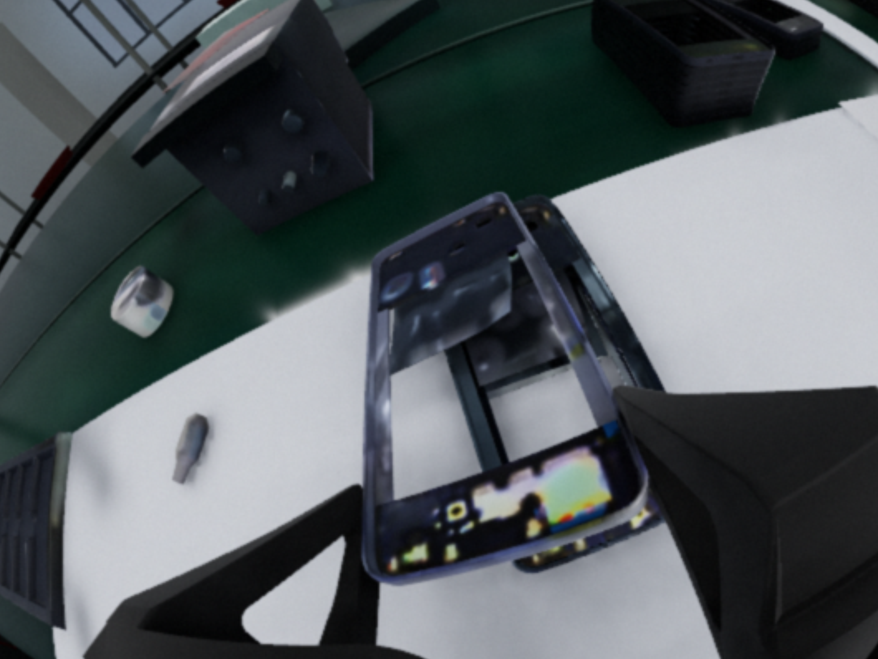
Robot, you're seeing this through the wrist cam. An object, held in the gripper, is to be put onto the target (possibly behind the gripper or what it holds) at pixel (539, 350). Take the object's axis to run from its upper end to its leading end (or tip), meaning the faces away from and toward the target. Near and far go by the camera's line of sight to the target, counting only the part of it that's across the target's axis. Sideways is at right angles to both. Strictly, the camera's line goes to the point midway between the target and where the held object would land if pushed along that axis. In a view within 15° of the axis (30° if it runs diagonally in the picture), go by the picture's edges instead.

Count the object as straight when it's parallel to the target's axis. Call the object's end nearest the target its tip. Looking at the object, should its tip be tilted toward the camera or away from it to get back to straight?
away
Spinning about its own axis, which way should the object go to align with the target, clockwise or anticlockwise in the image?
It should go anticlockwise.
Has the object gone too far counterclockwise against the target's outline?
No
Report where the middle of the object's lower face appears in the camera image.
[464, 337]
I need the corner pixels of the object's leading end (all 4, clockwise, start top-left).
[379, 264], [508, 199], [661, 509], [377, 591]
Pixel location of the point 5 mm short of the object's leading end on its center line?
[458, 328]
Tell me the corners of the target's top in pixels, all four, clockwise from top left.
[411, 250], [544, 190], [714, 498], [514, 581]
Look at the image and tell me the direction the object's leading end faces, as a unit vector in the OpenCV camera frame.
[0.47, 0.63, 0.62]
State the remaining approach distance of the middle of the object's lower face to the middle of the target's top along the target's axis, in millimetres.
27.9 mm
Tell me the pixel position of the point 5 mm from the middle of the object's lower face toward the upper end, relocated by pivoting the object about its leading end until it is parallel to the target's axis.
[460, 331]
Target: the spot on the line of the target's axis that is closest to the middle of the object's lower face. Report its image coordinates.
[528, 319]
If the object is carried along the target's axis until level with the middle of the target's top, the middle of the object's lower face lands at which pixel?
[484, 365]
